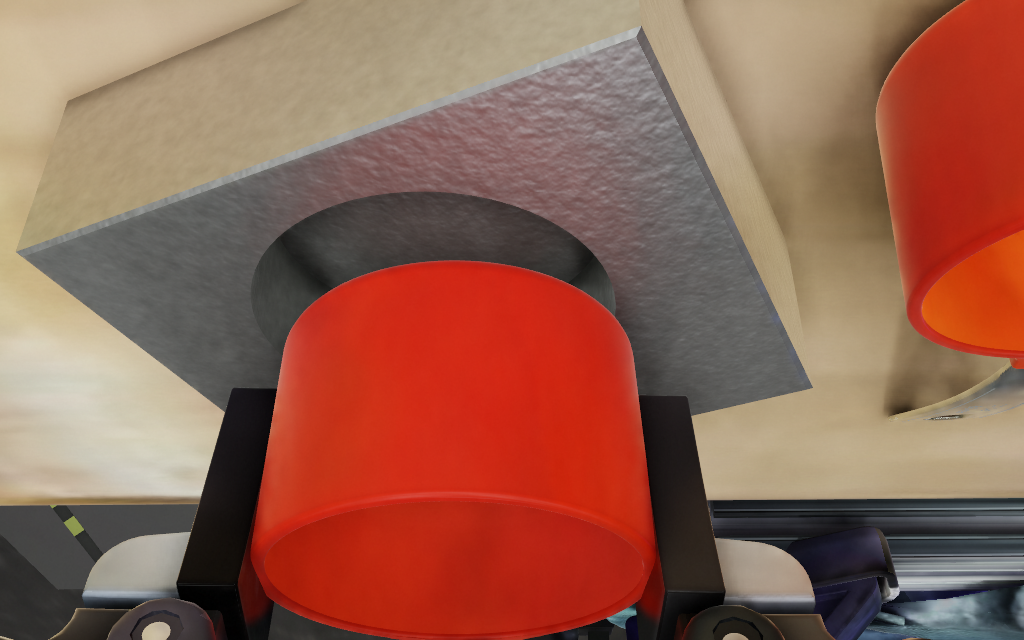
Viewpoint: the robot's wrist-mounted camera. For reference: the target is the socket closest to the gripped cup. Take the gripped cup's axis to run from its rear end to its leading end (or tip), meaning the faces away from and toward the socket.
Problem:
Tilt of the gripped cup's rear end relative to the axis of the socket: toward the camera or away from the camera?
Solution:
Away
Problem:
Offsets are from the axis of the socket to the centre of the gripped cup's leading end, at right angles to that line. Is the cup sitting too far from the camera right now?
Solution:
Yes
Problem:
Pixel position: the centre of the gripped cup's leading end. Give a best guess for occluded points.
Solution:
(459, 352)
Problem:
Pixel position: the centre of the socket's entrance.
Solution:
(434, 314)
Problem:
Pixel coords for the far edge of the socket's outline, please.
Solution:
(431, 408)
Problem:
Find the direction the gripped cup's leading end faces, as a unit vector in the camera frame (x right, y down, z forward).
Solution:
[-0.01, -0.83, 0.55]
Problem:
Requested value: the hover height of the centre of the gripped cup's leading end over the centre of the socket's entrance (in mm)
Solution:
3.6 mm
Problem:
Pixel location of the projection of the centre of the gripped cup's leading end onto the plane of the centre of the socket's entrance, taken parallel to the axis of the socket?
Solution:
(460, 332)
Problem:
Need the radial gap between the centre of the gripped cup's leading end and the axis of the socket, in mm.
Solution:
5.9 mm
